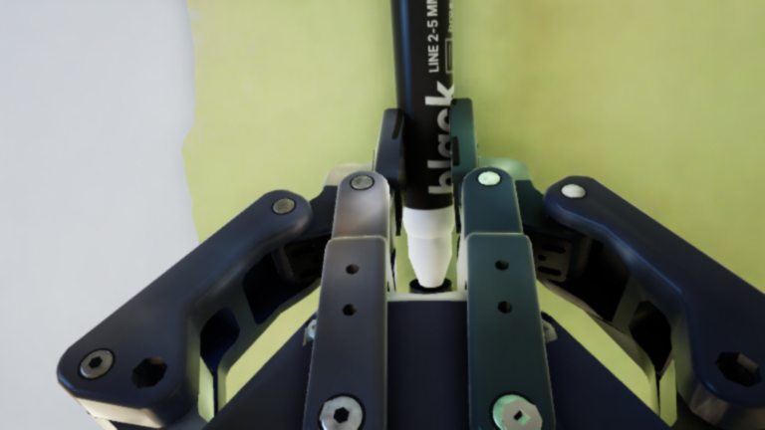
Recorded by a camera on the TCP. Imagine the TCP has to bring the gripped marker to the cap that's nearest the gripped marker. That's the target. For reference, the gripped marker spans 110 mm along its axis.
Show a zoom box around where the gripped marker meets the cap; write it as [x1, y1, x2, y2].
[370, 130, 550, 310]
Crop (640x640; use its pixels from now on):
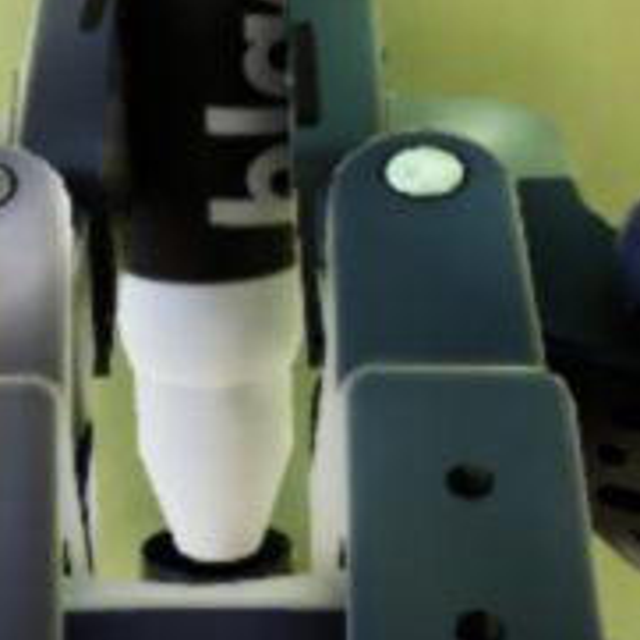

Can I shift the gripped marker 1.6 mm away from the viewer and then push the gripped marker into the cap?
Not yet. Swing the gripped marker's rear end 5 deg away from the viewer, pivoting on its leading end. Then make that move, and slide it straight in.
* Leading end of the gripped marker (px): (218, 542)
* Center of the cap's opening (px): (216, 549)
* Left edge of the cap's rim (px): (140, 552)
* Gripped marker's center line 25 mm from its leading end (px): (210, 294)
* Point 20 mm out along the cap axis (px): (206, 350)
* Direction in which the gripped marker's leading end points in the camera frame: [0.06, 0.95, 0.30]
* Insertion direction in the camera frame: [0.07, 0.97, 0.21]
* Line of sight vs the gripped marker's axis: 65 deg
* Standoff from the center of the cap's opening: 1.3 mm
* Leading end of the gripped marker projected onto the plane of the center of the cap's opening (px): (219, 555)
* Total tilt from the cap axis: 5 deg
